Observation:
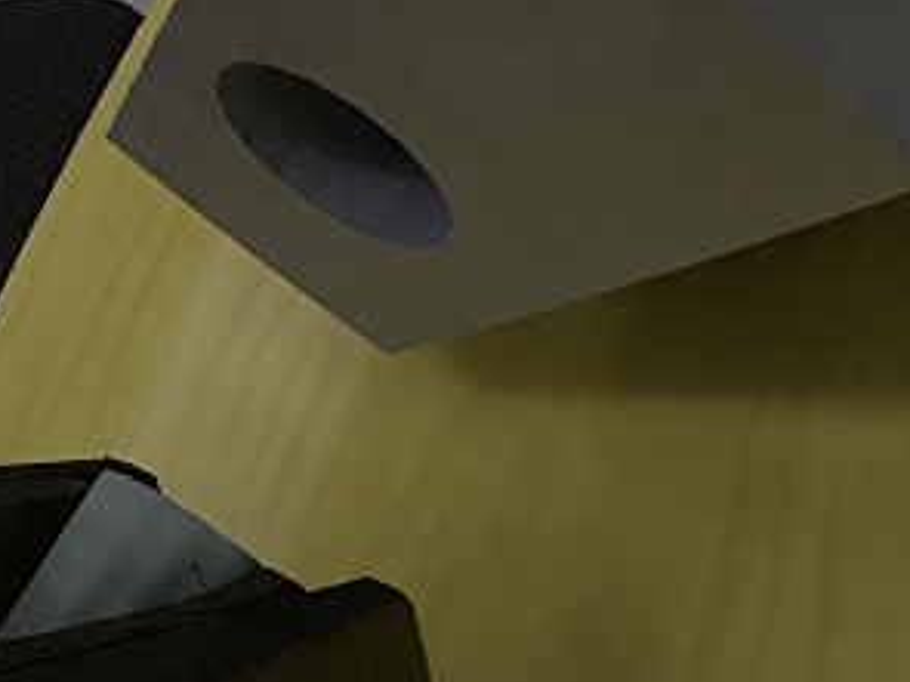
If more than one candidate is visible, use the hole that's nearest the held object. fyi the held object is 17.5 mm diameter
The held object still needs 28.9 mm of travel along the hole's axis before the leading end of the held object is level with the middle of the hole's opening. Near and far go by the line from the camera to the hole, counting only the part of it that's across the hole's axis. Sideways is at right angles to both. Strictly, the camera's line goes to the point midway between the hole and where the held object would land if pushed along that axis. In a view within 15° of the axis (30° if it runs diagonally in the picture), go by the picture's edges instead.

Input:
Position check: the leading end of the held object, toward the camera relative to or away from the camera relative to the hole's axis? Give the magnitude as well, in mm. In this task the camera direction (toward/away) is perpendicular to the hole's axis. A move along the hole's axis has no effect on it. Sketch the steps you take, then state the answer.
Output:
Leading end at [225, 560], hole at [331, 160]
Gap along the axis ≈ 28.9 mm
Pushed straight in, it lands at [459, 186]
Its miss has a component of 51.3 px toward the camera
Scale that way ≈ 5.53 px/mm
Offset = 51.3 / 5.53 = 9.3 mm
=> 9.3 mm toward
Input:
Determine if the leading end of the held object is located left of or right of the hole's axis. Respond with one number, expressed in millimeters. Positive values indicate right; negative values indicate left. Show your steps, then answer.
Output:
Leading end at [225, 560], hole at [331, 160]
Gap along the axis ≈ 28.9 mm
Pushed straight in, it lands at [459, 186]
Its miss has a component of 120.9 px right
Scale that way ≈ 14.35 px/mm
Offset = 120.9 / 14.35 = 8.4 mm
=> 8.4
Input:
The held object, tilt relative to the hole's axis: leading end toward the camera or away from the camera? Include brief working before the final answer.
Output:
If it were straight, the held object would be seen about 87° from end-on
It's seen about 82° from end-on
Its back end leans 87 - 82 = 5° toward the camera, so its leading end points away from the camera
=> away
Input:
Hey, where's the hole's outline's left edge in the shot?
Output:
[216, 78]
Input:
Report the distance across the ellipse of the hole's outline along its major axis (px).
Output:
283
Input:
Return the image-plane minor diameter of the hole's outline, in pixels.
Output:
104
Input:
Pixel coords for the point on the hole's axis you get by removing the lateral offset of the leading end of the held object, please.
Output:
[106, 490]
